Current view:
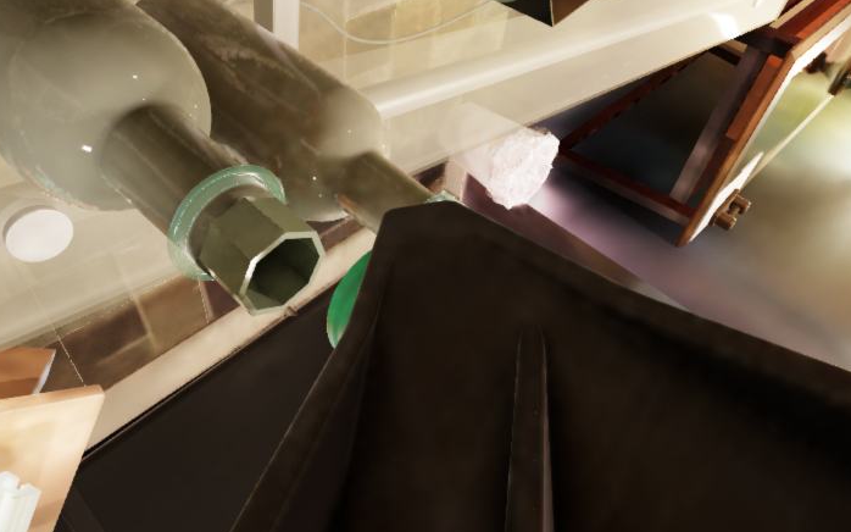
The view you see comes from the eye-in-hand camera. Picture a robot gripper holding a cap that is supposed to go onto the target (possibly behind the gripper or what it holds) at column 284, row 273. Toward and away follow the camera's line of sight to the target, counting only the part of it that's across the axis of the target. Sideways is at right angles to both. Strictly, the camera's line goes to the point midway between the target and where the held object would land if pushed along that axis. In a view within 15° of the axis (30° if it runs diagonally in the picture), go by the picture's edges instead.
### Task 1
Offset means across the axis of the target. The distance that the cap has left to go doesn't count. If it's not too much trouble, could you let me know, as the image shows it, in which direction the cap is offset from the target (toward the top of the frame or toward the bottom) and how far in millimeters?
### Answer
Toward the top of the frame, 9.0 mm

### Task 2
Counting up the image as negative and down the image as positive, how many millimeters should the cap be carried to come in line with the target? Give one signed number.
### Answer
+9.0 mm

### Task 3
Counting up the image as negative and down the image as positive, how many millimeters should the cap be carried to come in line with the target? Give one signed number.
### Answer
+9.0 mm

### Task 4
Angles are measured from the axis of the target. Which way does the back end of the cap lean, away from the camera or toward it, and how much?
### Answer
Toward the camera, 16.6 degrees.

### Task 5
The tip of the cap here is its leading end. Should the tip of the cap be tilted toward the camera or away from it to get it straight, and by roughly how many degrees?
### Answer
Toward the camera, 16.6°
